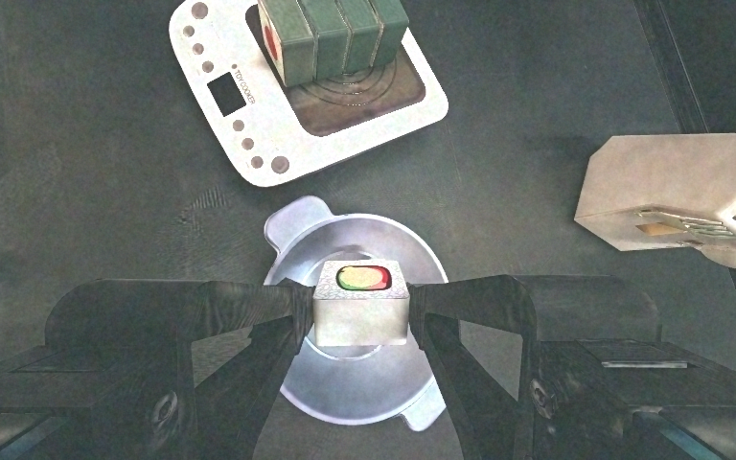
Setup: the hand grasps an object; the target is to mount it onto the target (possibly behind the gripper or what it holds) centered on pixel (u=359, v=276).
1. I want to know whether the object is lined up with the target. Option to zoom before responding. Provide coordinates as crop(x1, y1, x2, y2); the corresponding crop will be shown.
crop(280, 230, 450, 400)
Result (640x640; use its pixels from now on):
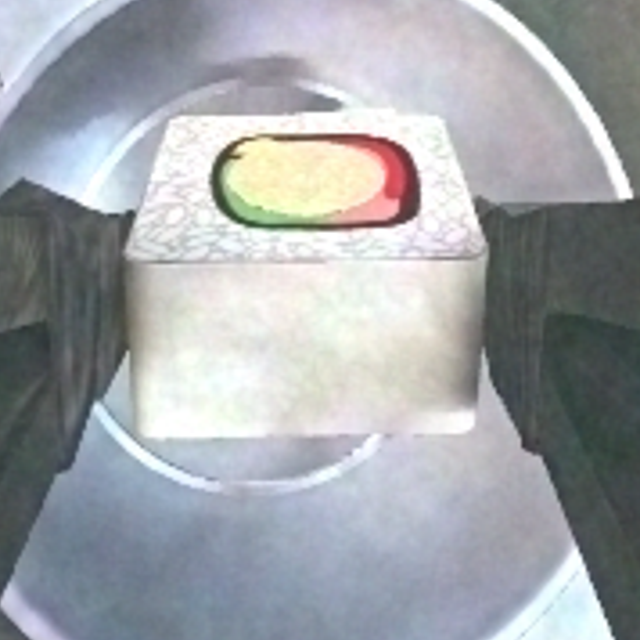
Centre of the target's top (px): (299, 175)
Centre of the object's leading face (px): (306, 192)
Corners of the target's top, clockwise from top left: (192, 121), (391, 105), (403, 228), (200, 251)
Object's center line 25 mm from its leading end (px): (308, 281)
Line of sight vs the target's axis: 12°
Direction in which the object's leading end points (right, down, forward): [-0.03, -0.28, 0.96]
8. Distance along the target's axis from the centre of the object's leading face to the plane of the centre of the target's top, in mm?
Can't tell exactly when looking along the axis: probably 5 to 22 mm. A look from the side would settle it.
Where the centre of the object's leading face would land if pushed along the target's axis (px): (292, 189)
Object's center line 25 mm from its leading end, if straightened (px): (347, 199)
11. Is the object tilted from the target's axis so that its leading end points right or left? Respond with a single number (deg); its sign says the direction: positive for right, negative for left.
11
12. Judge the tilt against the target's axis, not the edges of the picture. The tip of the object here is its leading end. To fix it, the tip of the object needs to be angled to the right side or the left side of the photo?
It needs to be angled to the left side.
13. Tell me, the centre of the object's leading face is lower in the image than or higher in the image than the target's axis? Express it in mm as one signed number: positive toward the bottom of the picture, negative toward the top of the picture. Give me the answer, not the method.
2
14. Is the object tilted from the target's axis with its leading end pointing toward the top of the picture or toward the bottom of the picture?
Up
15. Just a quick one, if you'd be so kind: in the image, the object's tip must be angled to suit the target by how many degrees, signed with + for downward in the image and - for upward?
+26°
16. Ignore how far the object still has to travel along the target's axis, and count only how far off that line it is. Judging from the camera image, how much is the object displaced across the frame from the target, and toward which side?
1 mm toward the left
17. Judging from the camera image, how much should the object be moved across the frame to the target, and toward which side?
1 mm toward the right
